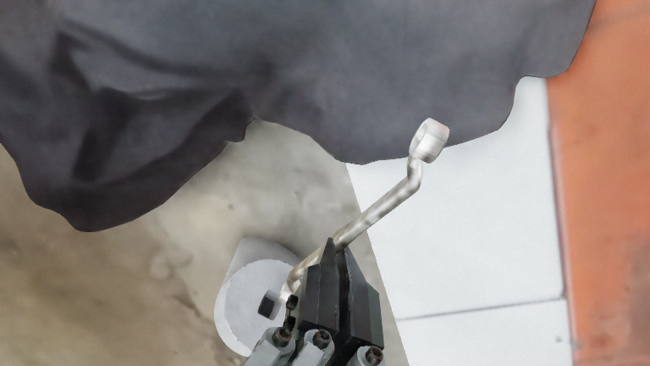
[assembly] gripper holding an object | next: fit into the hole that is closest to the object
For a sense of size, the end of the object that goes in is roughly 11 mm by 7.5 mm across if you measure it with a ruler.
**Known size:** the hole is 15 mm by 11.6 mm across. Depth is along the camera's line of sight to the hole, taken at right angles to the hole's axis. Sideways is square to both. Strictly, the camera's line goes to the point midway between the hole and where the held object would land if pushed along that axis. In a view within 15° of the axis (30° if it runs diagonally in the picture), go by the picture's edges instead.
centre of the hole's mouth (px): (270, 304)
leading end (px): (284, 296)
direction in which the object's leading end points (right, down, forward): [-0.40, 0.44, 0.80]
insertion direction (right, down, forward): [-0.39, 0.37, 0.84]
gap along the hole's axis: 0.25 cm
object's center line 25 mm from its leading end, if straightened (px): (299, 288)
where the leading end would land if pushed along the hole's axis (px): (282, 296)

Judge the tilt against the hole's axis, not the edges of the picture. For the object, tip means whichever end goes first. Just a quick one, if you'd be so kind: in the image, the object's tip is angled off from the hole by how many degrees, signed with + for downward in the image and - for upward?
+3°

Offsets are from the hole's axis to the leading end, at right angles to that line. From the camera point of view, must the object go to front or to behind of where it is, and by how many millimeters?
To front, 8.4 mm

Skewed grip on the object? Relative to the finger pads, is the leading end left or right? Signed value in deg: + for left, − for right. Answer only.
3

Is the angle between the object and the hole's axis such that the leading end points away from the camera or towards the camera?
towards

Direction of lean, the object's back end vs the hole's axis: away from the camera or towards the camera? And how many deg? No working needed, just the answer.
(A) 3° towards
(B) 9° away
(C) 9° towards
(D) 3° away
D
